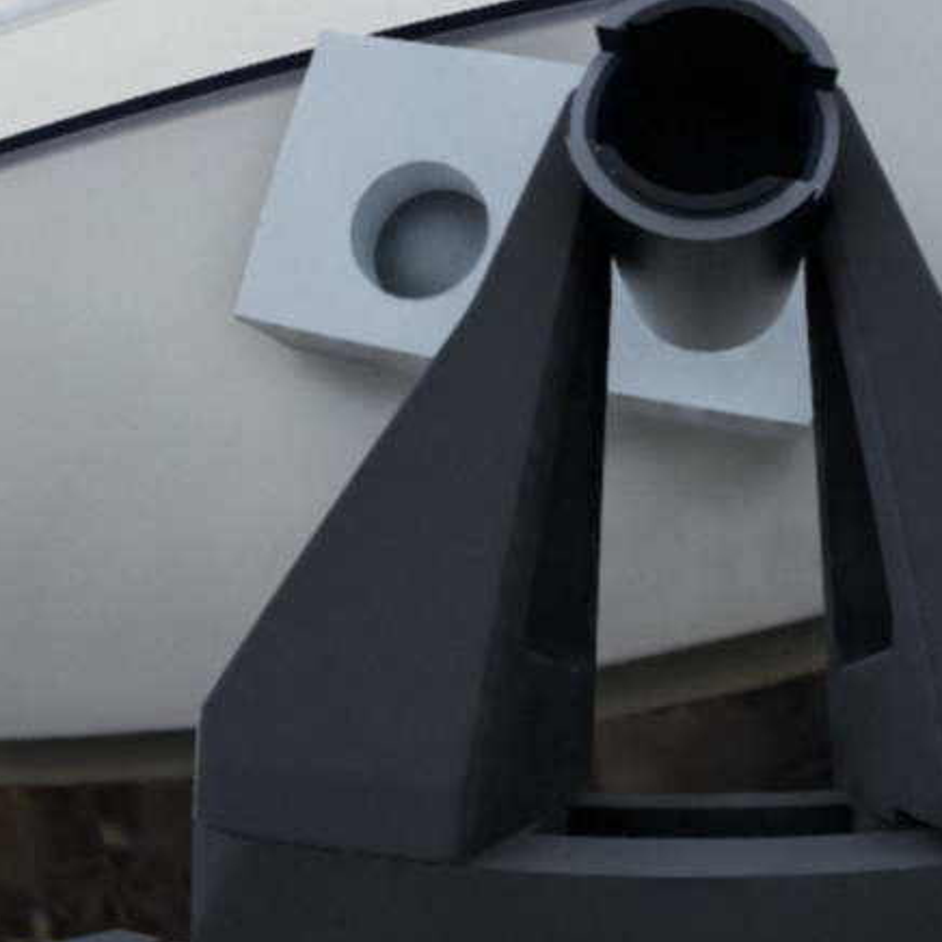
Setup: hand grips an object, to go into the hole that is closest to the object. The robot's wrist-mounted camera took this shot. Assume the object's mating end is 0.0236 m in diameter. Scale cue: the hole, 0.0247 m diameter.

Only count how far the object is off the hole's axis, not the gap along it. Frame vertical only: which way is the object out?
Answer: Toward the bottom

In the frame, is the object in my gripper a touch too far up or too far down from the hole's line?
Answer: down

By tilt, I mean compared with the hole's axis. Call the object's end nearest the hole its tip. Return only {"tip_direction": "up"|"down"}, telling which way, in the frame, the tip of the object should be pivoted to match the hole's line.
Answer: {"tip_direction": "down"}

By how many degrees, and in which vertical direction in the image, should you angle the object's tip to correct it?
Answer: 2° down
